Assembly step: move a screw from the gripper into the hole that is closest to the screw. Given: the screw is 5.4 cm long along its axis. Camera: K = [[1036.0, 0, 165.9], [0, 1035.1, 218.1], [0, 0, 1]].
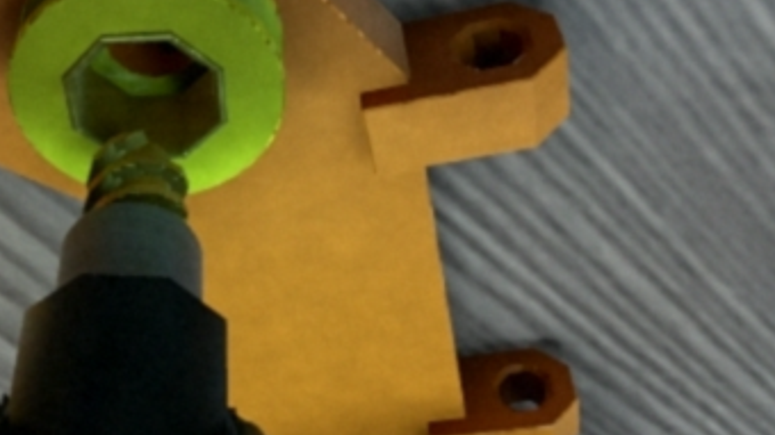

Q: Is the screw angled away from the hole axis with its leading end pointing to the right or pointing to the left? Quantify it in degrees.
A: 1 degree left
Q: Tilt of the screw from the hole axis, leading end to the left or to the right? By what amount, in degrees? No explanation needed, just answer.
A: 1 degree left
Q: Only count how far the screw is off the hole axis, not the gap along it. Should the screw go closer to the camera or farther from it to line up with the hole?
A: Closer
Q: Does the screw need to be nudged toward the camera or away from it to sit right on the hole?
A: Toward it
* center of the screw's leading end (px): [139, 163]
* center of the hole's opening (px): [145, 101]
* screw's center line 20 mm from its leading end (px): [130, 284]
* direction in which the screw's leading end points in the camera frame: [0.03, -0.70, 0.71]
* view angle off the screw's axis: 41 degrees
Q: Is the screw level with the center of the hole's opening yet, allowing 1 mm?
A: no
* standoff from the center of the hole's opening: 4.6 mm
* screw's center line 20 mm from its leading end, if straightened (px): [126, 285]
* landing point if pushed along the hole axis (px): [141, 139]
